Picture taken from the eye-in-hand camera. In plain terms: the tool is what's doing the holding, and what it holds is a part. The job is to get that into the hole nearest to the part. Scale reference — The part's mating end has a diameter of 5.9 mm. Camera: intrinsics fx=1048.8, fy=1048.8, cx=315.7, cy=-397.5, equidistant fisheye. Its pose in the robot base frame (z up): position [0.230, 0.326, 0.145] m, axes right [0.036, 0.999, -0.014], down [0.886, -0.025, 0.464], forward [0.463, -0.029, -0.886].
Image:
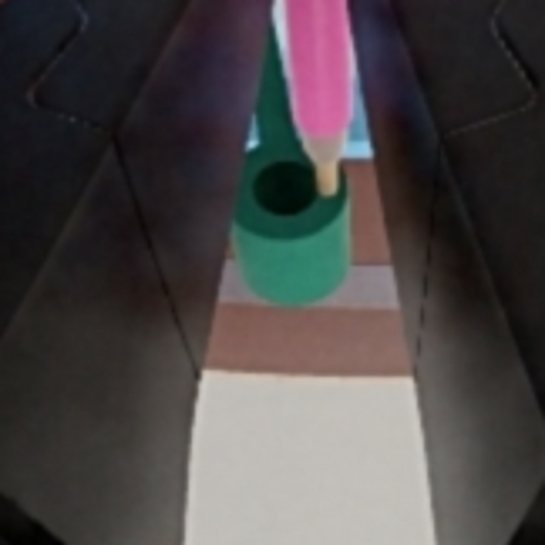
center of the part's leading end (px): (327, 188)
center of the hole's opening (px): (285, 188)
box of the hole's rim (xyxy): [251, 160, 319, 216]
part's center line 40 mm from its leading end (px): (317, 8)
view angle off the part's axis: 30.0 deg
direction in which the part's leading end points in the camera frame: [0.04, 0.88, 0.47]
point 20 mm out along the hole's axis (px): (276, 108)
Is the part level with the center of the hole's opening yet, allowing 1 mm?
yes
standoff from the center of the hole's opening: 1 mm
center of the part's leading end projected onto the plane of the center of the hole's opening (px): (327, 190)
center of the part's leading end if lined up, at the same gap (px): (285, 185)
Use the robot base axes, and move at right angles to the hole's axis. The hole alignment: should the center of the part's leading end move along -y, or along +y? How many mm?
-y, 6 mm
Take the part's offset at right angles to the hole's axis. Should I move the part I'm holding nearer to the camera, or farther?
I should move it farther.
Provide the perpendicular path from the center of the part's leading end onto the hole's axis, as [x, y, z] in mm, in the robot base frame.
[0.0, -5.8, -0.4]
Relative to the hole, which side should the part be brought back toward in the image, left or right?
Left
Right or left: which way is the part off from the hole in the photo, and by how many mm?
Right, 6 mm
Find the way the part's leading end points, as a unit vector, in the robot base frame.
[1.00, 0.00, -0.01]
